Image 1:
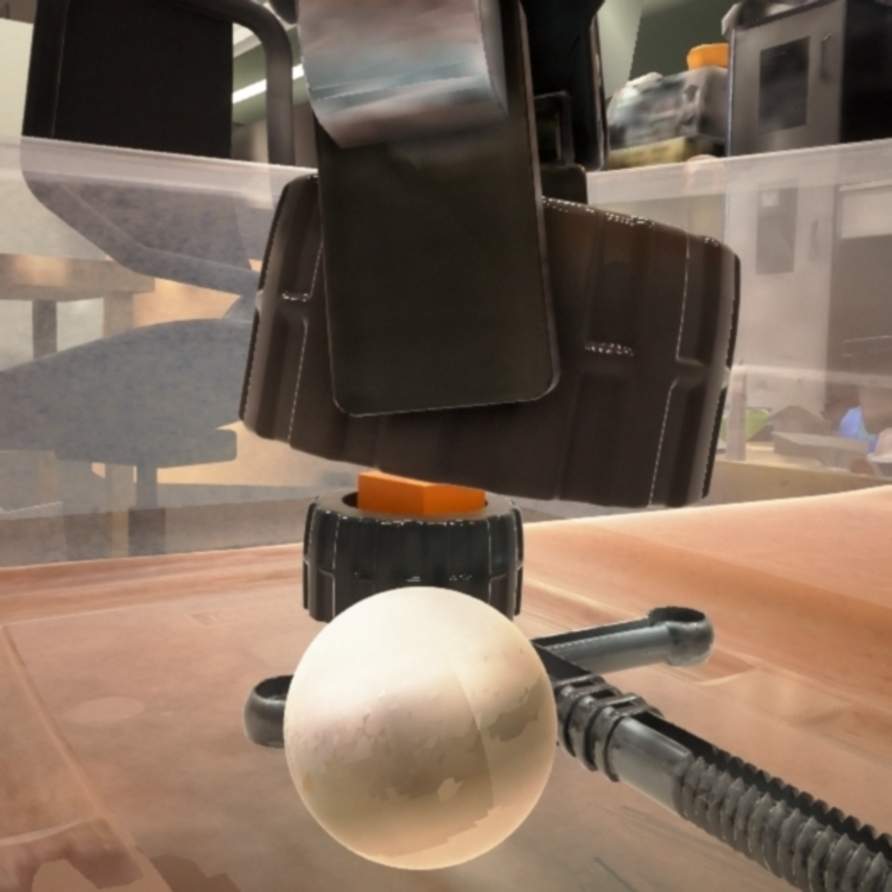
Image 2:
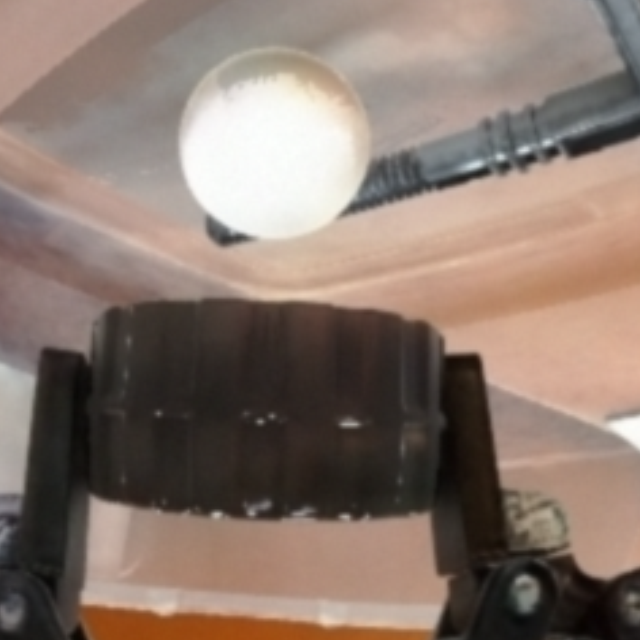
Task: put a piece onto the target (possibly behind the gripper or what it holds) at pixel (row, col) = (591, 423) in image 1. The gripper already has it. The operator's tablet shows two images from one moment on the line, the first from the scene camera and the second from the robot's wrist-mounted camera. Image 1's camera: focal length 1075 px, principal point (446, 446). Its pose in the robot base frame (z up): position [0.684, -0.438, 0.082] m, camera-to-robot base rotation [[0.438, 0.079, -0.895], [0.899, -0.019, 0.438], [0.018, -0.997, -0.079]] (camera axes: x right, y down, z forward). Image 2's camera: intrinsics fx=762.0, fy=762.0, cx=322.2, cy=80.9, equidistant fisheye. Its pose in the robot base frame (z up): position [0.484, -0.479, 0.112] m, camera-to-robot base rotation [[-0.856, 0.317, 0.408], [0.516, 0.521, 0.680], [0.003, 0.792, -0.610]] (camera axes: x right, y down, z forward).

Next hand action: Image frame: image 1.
Tilt the piece's tail end 8° left and 2° to the far side, pivoting on its leading end. Move the piece 0.0061 m left and 0.0010 m to the far side. Then push it straight on.
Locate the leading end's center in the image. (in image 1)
(471, 458)
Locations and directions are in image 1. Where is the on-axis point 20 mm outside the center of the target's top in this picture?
(425, 442)
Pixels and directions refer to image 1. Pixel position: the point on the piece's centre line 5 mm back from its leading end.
(477, 420)
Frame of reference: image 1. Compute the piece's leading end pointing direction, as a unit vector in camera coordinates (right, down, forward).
[-0.16, 0.98, 0.11]
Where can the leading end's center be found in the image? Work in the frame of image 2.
(268, 333)
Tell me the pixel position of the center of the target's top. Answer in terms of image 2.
(271, 227)
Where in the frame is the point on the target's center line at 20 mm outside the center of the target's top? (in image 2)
(268, 332)
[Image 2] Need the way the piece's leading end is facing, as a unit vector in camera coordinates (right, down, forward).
[0.02, -0.87, 0.49]
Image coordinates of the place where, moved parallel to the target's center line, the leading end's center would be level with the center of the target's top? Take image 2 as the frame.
(271, 241)
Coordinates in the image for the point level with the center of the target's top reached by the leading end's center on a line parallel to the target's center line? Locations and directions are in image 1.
(468, 594)
